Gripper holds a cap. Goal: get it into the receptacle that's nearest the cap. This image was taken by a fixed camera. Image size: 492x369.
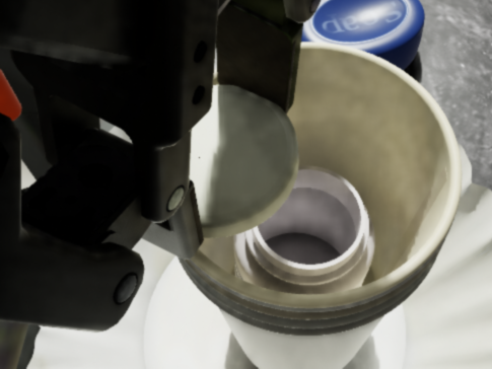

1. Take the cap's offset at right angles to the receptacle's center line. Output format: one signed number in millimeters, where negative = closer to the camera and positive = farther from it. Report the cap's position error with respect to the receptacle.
-2.4
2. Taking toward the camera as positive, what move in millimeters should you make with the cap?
-2.4 mm
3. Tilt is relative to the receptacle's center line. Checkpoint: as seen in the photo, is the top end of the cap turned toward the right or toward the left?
left
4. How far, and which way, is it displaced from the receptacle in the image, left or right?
25.2 mm left
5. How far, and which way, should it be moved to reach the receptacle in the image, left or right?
25.2 mm right
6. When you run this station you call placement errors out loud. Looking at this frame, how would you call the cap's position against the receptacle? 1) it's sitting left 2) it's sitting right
1
